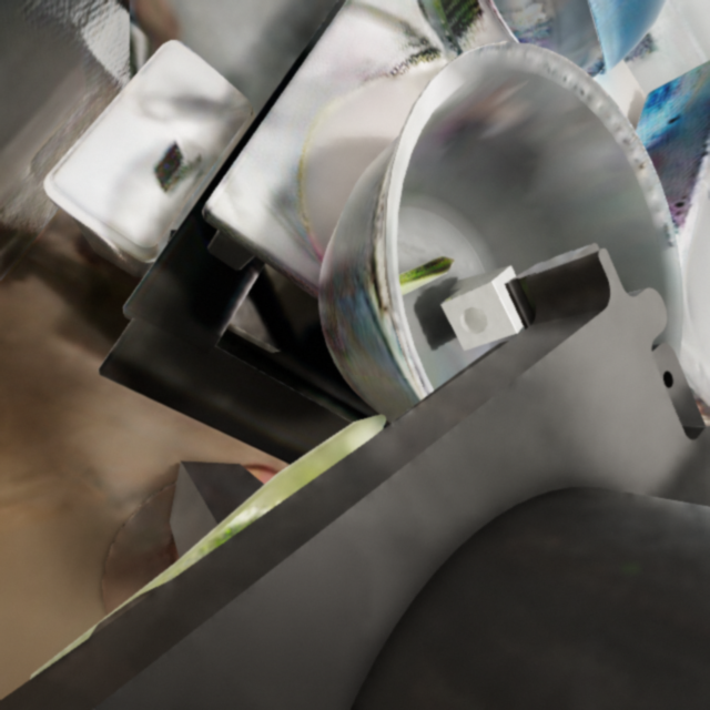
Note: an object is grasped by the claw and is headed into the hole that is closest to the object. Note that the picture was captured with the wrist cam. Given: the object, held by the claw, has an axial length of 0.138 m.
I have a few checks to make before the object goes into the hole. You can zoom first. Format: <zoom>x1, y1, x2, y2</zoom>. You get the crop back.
<zoom>270, 250, 530, 510</zoom>
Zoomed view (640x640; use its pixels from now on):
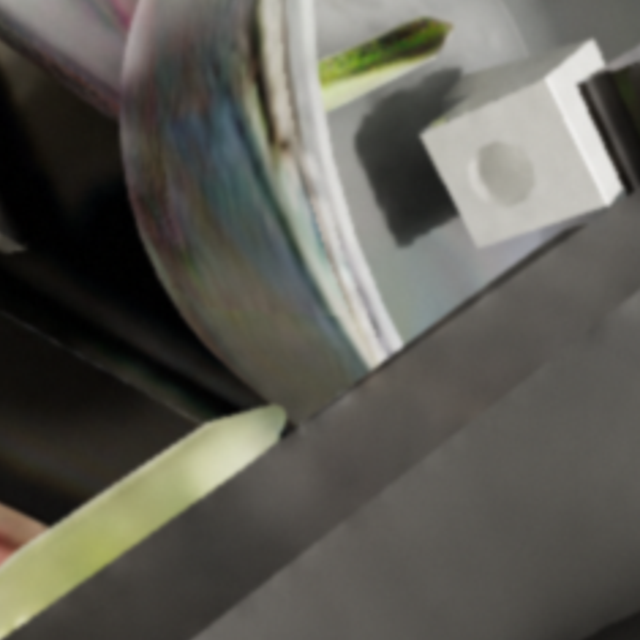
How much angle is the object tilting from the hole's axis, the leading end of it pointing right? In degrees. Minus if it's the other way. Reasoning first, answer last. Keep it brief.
Leading end at (277, 413)
30 mm back along its center line: (172, 506)
If it were straight, that would be at (181, 508)
The difference has a component of 10.8 px left
At about 5.56 px/mm, that's 10.8 / 5.56 = 1.9 mm
Its rear end leans asin(1.9 / 30) = 4° that way, so its leading end points right
Answer: 4
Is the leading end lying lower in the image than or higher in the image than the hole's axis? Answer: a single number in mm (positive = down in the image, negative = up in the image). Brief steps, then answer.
Leading end at (277, 413), hole at (501, 175)
Gap along the axis ≈ 117.8 mm
Pushed straight in, it lands at (504, 189)
Its miss has a component of 13.6 px down in the image
Scale that way ≈ 3.46 px/mm
Offset = 13.6 / 3.46 = 3.9 mm
Answer: 3.9
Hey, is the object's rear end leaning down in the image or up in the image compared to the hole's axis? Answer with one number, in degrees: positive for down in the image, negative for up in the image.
1
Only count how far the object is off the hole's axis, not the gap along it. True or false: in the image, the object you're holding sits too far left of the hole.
False
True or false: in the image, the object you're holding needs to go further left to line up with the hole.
True
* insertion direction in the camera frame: [0.56, -0.40, 0.72]
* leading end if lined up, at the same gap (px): (271, 393)
